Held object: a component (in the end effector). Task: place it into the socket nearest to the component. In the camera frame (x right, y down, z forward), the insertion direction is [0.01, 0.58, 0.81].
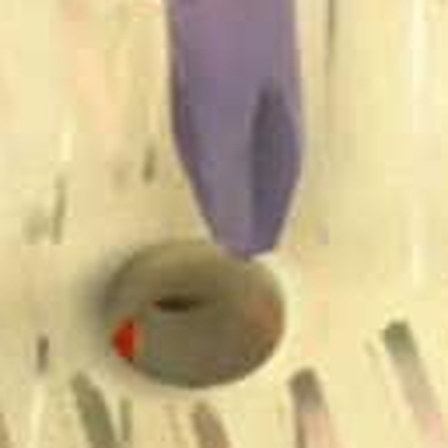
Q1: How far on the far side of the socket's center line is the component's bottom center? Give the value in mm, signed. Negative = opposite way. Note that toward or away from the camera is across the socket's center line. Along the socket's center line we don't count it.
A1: 0.5

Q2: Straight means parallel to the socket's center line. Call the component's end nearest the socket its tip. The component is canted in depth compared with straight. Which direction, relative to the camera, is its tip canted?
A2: Toward the camera

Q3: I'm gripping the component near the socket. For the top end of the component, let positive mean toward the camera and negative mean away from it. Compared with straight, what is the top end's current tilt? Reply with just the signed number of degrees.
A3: -4.7

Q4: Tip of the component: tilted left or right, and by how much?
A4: Right by 5.6°

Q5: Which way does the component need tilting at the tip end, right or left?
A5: Left

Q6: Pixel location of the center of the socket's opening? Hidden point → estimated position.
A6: [195, 309]

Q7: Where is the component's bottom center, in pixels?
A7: [246, 243]

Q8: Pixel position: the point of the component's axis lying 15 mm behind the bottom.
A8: [237, 115]

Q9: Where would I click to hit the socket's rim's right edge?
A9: [286, 316]

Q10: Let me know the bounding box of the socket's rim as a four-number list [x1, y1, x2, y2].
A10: [105, 236, 285, 386]

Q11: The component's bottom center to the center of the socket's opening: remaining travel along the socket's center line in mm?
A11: 9.4 mm

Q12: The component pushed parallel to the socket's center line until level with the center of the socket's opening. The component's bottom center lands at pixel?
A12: [241, 308]

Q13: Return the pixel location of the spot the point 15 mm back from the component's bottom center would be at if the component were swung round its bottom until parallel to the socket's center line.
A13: [256, 129]
